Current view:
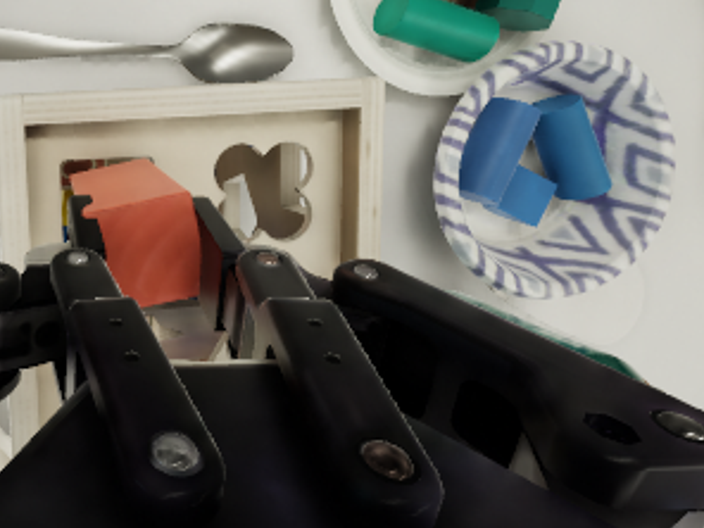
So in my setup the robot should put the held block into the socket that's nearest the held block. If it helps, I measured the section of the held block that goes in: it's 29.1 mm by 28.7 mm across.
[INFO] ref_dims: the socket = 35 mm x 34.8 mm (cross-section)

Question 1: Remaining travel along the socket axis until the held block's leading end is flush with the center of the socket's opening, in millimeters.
Hard to tell at this size: roughly 0 to 15 mm. A closer look would settle it.
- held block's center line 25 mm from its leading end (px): [126, 220]
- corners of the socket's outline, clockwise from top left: [59, 160], [153, 155], [155, 248], [63, 255]
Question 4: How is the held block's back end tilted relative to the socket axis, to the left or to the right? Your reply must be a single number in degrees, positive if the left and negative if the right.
5
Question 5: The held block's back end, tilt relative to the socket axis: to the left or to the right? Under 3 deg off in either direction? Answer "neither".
left
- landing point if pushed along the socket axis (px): [114, 202]
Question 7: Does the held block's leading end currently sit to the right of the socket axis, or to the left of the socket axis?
right
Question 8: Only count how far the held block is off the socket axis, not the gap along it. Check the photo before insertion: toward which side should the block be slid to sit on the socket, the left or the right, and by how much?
The left, 2 mm
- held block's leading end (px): [116, 203]
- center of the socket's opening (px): [108, 205]
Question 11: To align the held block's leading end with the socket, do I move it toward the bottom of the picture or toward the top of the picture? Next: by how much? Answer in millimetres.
down, 1 mm
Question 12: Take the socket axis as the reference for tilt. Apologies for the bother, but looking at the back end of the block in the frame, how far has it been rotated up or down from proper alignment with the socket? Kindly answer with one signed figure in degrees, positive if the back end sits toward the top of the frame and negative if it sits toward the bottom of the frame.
-3°
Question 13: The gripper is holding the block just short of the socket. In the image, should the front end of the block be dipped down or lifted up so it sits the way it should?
down
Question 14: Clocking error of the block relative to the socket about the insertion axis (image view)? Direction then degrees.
CCW 11 deg
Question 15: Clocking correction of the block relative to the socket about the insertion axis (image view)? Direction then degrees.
CW 11 deg
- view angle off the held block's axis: 15 deg
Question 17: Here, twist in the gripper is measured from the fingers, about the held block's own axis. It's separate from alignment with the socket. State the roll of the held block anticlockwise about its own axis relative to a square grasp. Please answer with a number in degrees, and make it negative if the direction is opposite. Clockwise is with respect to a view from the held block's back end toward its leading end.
13
